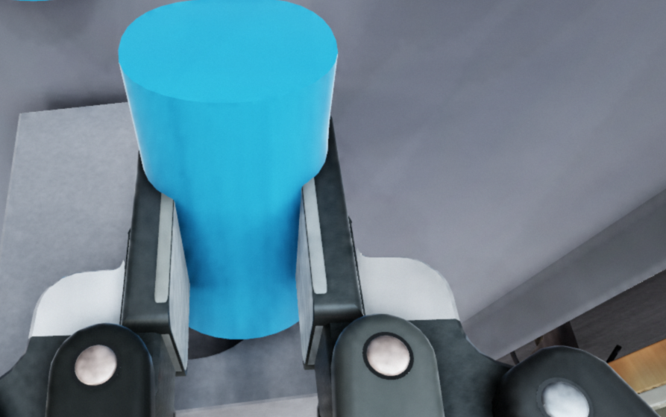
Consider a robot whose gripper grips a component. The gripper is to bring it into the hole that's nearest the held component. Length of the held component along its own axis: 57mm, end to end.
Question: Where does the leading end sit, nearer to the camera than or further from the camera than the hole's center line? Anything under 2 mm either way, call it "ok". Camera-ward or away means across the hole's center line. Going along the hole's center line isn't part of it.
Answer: Nearer
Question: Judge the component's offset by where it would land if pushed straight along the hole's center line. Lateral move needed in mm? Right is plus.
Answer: -12 mm
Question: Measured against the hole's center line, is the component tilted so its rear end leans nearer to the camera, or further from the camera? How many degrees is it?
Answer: 4° further
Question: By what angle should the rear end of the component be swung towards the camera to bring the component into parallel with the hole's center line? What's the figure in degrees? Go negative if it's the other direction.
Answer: 4
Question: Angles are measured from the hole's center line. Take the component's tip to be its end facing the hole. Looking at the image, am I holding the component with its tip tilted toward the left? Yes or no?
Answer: Yes
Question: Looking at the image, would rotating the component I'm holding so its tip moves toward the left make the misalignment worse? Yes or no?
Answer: Yes
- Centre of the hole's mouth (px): [191, 308]
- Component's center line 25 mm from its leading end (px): [241, 209]
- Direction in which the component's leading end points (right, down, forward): [0.01, 0.61, 0.79]
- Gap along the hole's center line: 12 mm
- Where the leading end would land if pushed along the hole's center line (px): [243, 313]
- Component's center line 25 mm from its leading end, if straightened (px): [237, 218]
